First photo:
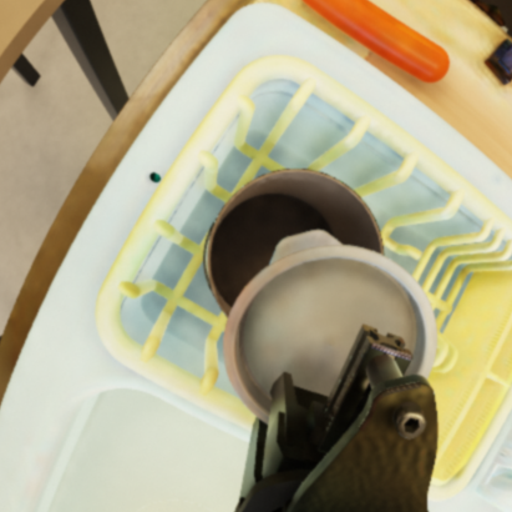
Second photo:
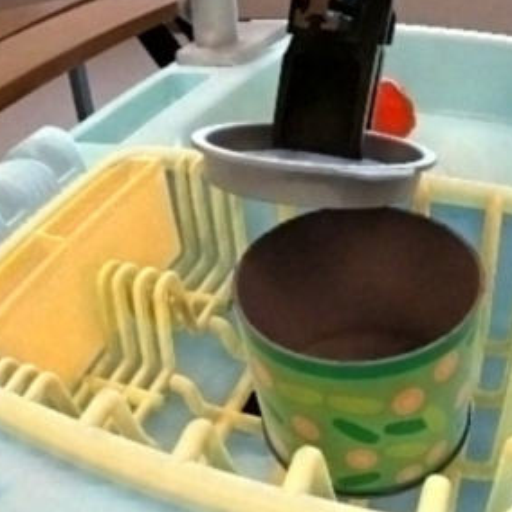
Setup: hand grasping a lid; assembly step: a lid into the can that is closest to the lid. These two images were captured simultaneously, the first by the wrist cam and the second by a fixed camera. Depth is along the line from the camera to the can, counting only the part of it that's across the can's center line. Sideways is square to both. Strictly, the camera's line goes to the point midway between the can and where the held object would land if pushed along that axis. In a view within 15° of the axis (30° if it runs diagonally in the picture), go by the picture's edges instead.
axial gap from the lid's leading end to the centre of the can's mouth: 14.2 mm
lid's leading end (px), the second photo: (310, 177)
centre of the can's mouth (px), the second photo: (357, 271)

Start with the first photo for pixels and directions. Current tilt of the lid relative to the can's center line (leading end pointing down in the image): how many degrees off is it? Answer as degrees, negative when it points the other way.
-17

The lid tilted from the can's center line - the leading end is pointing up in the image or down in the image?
up

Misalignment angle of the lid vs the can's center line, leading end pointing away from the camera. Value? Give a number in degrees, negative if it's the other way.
6

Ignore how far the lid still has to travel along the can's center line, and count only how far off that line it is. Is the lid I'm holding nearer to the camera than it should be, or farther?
It's farther than it should be.

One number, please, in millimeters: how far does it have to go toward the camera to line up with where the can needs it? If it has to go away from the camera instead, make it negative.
+15.1 mm
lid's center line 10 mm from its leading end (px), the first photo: (332, 353)
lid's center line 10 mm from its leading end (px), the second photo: (314, 141)

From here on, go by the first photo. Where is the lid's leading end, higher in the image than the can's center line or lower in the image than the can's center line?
lower
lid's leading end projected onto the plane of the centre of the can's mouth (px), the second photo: (314, 222)
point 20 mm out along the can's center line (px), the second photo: (354, 202)
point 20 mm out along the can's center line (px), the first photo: (315, 260)
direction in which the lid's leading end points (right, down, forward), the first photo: [-0.07, -0.26, 0.96]
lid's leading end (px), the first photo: (329, 339)
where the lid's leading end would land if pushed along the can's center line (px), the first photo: (317, 332)
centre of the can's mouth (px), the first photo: (299, 259)
